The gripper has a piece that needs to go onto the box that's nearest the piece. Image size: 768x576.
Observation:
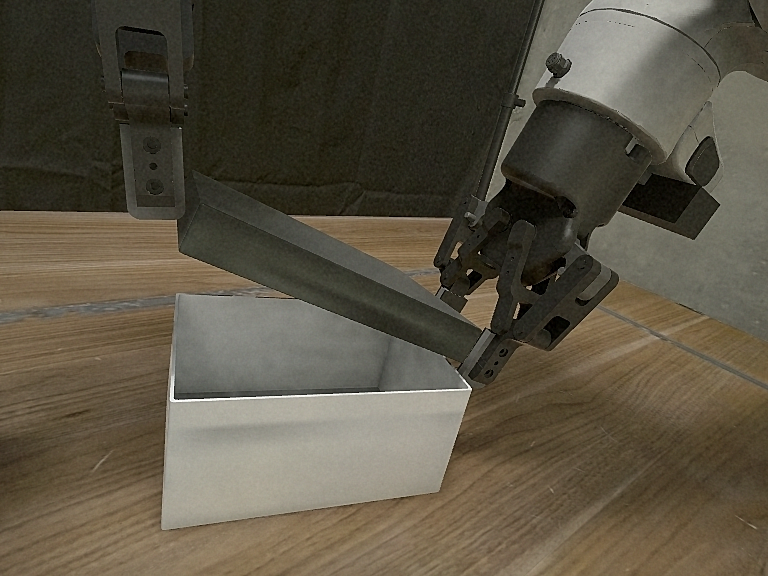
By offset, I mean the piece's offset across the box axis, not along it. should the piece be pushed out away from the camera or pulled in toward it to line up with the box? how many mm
pulled in toward the camera, 7 mm
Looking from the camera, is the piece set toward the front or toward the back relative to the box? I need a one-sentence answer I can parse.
It is set toward the back.
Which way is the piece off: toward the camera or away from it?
Away from the camera, 7 mm.
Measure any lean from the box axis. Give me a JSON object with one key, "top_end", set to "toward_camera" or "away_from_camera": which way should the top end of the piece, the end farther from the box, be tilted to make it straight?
{"top_end": "toward_camera"}
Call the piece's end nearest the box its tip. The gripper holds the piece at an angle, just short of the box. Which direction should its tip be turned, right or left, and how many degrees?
Right, 16.6 degrees
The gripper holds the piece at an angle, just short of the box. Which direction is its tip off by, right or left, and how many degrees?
Left, 16.6 degrees
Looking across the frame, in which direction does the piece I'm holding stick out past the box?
To the left.
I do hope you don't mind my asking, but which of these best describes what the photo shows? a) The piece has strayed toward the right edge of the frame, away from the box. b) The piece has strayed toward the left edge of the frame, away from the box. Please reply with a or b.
b
